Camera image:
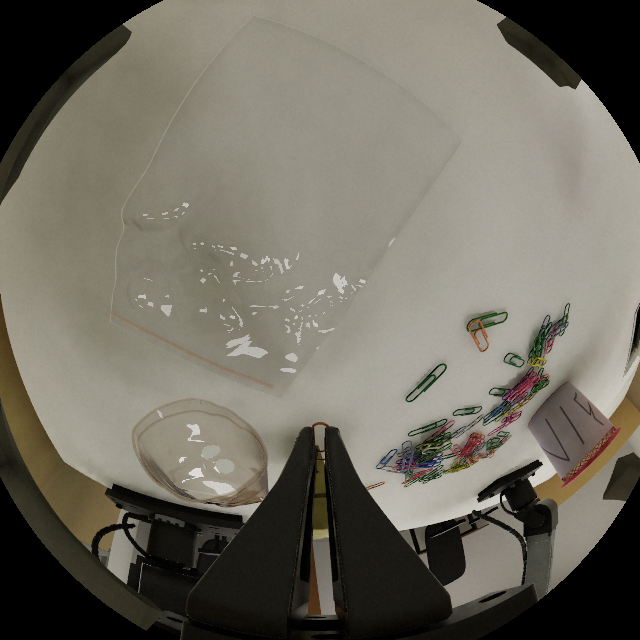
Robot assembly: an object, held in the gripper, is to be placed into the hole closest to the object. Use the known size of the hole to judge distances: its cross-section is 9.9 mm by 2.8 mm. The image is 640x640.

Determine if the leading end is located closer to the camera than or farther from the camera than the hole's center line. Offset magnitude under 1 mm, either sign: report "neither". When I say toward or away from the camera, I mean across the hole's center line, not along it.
farther

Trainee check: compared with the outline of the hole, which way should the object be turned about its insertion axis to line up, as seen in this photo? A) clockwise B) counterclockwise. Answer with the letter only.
B

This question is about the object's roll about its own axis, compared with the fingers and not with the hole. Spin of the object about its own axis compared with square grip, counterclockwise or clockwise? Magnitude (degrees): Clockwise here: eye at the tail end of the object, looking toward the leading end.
clockwise, 4 degrees

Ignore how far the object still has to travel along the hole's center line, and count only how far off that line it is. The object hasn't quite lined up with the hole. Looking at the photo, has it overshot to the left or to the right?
It has overshot to the left.

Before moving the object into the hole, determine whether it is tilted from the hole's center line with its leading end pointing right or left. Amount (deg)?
right, 7 degrees

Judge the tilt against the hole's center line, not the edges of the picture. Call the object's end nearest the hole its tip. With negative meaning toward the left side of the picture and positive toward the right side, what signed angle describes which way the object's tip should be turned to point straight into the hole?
-7°
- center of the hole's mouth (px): [317, 495]
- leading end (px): [320, 460]
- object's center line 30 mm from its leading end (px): [319, 424]
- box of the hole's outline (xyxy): [308, 493, 326, 498]
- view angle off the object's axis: 28 degrees
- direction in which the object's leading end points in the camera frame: [0.01, 0.87, 0.49]
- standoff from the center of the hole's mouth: 33.6 mm
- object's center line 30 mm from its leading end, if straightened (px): [328, 423]
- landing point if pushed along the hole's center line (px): [313, 486]
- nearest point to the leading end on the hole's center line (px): [325, 471]
